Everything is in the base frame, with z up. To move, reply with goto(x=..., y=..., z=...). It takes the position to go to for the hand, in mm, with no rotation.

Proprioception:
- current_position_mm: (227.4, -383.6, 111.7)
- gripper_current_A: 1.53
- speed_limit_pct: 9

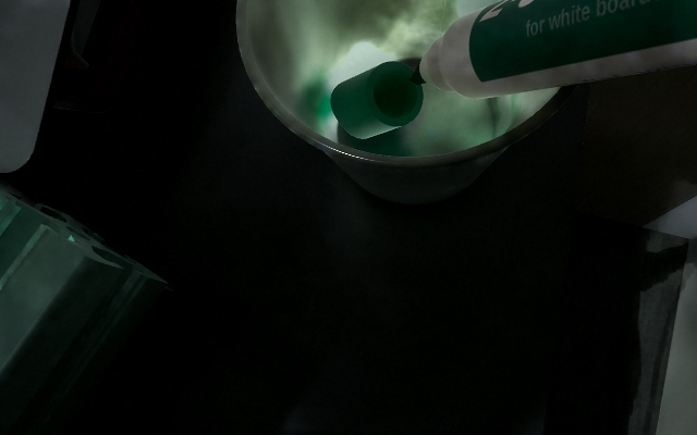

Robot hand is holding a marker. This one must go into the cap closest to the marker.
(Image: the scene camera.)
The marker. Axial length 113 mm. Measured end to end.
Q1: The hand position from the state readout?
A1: (227.4, -383.6, 111.7)
